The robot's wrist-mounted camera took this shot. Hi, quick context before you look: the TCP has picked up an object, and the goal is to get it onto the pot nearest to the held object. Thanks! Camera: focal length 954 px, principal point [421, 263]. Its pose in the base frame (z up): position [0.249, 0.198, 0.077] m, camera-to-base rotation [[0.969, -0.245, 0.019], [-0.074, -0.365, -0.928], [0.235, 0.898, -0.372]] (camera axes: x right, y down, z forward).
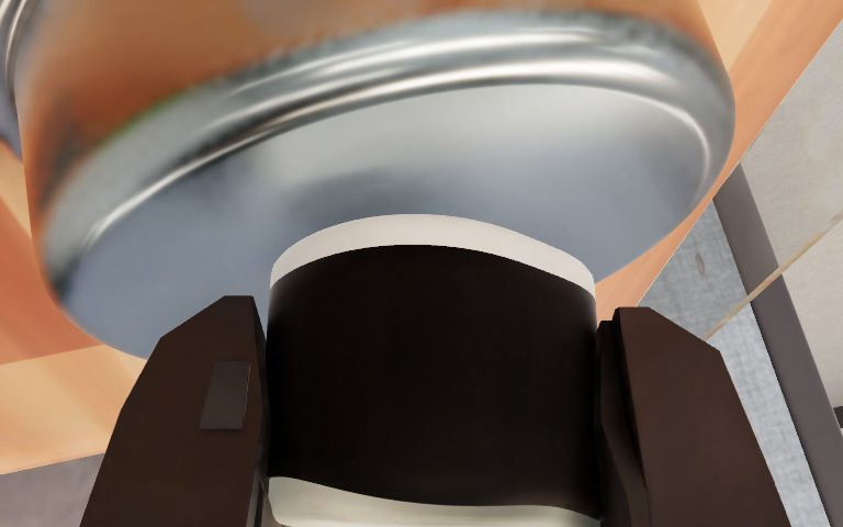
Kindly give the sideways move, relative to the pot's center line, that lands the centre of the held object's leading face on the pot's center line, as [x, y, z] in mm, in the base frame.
[-2.1, -16.1, 0.0]

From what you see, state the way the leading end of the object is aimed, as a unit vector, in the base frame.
[0.25, 0.05, -0.97]

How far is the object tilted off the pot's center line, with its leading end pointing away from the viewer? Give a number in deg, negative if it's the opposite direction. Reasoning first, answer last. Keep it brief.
If it were straight, the object would be seen about 69° from end-on
It's seen about 72° from end-on
Its rear end leans 72 - 69 = 3° away from the viewer, so its leading end points toward the viewer
Answer: -3

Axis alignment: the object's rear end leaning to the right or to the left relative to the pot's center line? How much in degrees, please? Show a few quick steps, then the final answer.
Leading end at [432, 276]
20 mm back along its center line: [431, 466]
If it were straight, that would be at [481, 458]
The difference has a component of 50.1 px to the left
At about 10.05 px/mm, that's 50.1 / 10.05 = 5.0 mm
Its rear end leans asin(5.0 / 20) = 14° that way, so its leading end points to the right
Answer: 14 degrees left

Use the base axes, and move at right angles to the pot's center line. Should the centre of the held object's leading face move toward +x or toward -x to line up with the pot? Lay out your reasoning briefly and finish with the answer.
Move to the right ≈ -2.3 mm, along [1.00, 0.02, 0.00]
Move away from the viewer ≈ 16.1 mm, along [0.02, -1.00, 0.00]
x: -2.3 × 1.0 + 16.1 × 0.02 = -2.0 mm
Answer: -x

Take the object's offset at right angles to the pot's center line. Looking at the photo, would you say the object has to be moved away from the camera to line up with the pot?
Yes

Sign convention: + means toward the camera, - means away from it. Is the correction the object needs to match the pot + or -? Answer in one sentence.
The correction is -.

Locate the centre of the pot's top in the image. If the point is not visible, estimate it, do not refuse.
[407, 261]

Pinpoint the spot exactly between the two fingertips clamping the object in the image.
[432, 376]

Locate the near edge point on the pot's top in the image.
[358, 88]

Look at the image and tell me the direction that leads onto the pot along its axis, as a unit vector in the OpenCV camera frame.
[-0.23, -0.90, 0.37]

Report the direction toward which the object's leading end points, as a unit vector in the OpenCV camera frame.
[0.01, -0.95, 0.32]

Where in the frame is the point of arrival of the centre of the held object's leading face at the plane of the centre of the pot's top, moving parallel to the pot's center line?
[413, 203]
